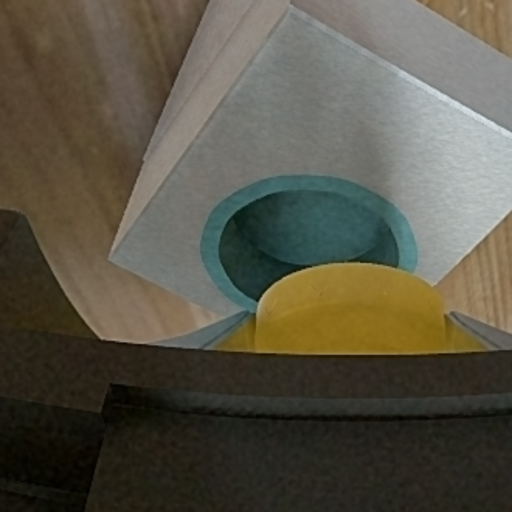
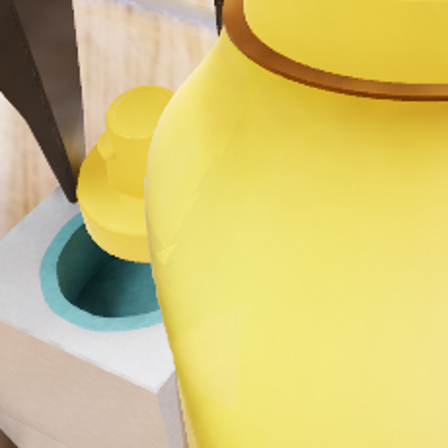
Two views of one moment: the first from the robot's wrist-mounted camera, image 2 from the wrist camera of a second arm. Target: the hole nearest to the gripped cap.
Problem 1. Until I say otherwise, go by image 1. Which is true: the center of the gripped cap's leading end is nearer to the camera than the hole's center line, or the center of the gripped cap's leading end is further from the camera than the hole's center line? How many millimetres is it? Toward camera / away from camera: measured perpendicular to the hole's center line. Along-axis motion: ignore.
Further, 0.2 mm
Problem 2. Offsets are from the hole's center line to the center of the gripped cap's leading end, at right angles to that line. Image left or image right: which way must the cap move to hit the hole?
Image left
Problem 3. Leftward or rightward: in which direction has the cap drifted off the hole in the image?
Rightward
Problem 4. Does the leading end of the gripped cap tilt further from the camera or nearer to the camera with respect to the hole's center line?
Nearer
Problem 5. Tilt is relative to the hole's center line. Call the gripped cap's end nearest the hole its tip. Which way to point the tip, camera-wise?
Away from the camera.
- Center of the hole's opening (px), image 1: [308, 257]
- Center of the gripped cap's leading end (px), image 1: [351, 318]
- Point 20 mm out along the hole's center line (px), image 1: [304, 320]
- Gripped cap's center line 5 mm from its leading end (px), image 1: [351, 337]
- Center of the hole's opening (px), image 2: [137, 253]
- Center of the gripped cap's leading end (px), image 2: [164, 195]
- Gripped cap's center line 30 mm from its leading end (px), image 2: [142, 111]
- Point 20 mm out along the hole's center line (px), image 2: [124, 195]
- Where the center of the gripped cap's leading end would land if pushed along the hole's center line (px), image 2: [175, 249]
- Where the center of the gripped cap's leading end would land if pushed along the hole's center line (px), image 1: [351, 259]
